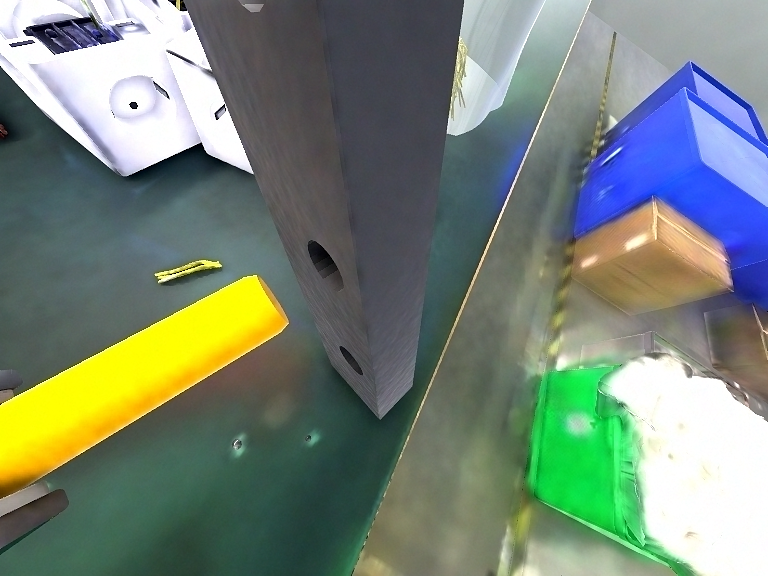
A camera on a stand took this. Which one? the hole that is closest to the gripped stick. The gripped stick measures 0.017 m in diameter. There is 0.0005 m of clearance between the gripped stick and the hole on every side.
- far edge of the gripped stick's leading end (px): (276, 298)
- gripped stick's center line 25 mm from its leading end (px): (177, 353)
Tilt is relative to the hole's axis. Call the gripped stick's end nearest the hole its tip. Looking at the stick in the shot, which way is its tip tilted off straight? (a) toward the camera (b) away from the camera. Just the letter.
a
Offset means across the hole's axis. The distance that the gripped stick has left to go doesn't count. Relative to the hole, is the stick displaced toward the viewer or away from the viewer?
Toward the viewer
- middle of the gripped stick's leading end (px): (273, 299)
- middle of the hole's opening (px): (325, 267)
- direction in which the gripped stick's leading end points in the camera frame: [0.82, -0.51, 0.27]
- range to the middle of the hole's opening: 8.0 cm
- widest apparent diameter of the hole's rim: 60 px
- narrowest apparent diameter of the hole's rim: 19 px
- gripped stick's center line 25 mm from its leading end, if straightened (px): (170, 360)
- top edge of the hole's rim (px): (308, 241)
